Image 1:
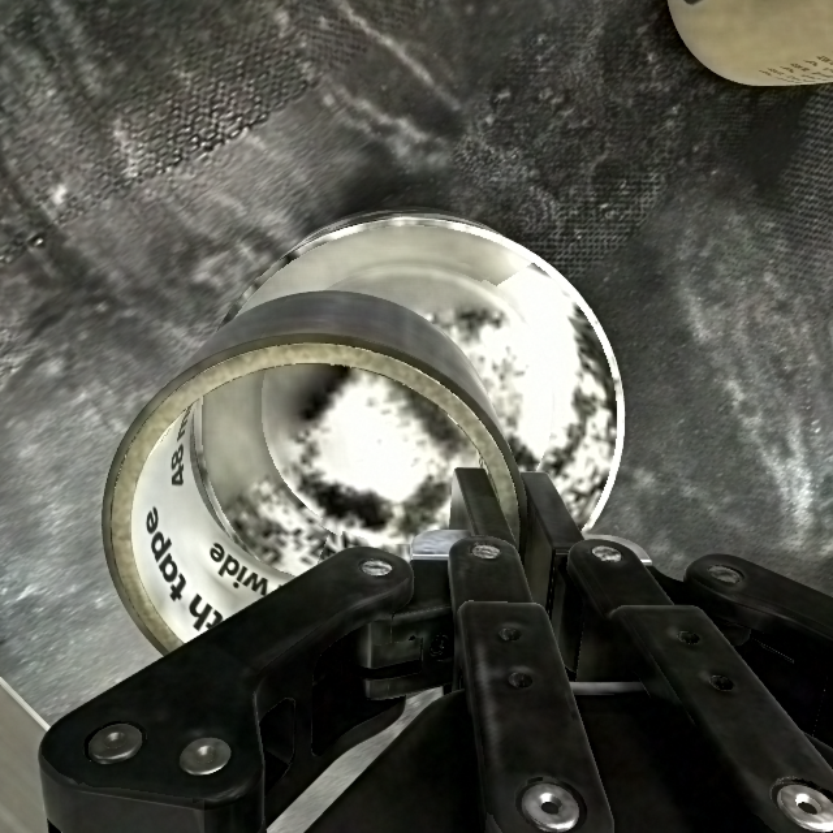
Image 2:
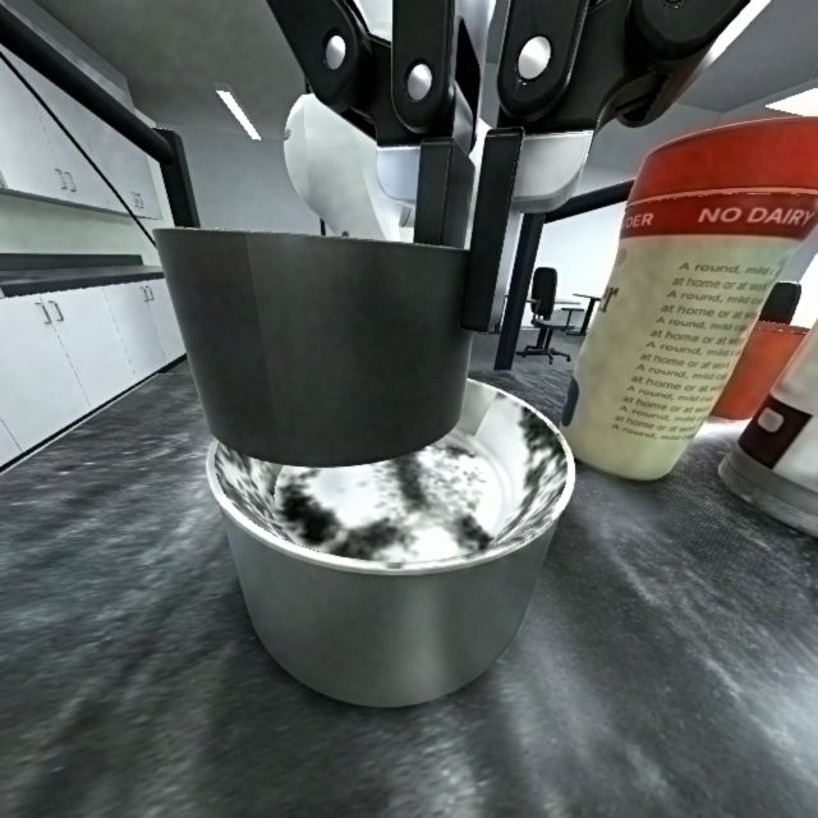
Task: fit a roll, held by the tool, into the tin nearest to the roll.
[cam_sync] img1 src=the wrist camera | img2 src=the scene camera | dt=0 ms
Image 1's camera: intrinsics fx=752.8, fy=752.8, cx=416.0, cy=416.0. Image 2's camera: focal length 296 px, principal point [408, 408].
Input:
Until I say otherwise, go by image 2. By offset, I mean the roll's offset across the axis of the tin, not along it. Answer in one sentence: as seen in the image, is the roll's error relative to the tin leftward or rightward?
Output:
Its error is leftward.

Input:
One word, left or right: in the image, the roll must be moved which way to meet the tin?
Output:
right

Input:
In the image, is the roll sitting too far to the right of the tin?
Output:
No

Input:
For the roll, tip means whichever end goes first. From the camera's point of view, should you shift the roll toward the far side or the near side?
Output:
The near side

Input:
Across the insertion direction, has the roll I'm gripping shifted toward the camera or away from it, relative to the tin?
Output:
It has shifted away from the camera.
